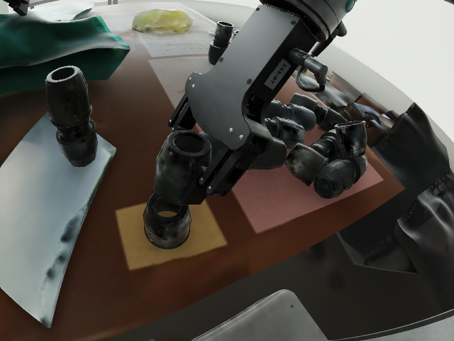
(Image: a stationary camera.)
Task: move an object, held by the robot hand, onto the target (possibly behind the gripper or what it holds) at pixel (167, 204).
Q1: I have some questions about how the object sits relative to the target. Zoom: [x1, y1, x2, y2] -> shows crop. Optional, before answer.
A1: [140, 130, 260, 250]
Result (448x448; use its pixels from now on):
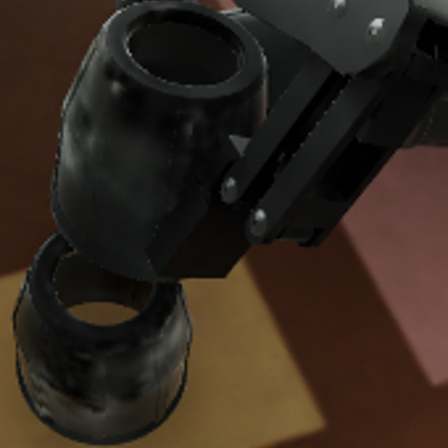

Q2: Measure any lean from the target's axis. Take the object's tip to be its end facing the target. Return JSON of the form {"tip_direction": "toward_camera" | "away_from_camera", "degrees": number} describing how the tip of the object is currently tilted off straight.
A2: {"tip_direction": "toward_camera", "degrees": 7}

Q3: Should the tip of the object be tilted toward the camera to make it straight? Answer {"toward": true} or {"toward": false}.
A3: {"toward": false}

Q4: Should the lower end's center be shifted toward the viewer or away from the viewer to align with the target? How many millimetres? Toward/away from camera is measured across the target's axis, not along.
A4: 17.4 mm toward

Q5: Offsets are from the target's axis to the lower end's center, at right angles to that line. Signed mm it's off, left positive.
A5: -9.1 mm

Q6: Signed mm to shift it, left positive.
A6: 9.1 mm
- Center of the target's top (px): (103, 277)
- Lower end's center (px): (148, 202)
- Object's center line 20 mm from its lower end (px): (162, 140)
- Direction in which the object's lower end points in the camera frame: [-0.29, 0.71, 0.64]
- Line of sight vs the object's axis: 44 degrees
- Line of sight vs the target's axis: 31 degrees
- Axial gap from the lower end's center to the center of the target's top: 6.3 mm
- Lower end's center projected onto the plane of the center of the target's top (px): (147, 218)
